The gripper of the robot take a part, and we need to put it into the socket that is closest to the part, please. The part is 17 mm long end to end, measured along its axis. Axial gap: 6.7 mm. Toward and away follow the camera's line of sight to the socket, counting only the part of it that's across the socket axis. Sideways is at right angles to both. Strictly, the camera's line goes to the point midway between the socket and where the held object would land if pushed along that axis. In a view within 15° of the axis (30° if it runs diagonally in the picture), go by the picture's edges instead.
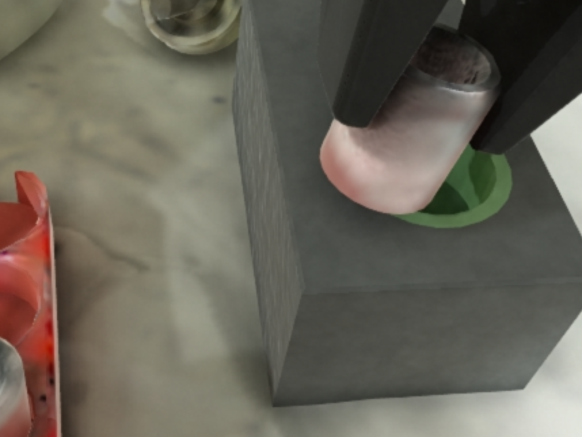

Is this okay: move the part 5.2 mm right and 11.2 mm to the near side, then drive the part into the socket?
Not yet. That move goes the wrong way. Tilt the part's upper end 8° left and 7° to the near side, pivoting on its leading end. Move the part 5.2 mm right and 11.2 mm to the far side. Then guide it straight in.
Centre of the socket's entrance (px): [426, 162]
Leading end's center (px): [377, 169]
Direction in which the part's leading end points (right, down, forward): [-0.29, 0.72, 0.63]
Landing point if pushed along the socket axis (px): [365, 207]
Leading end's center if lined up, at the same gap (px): [441, 124]
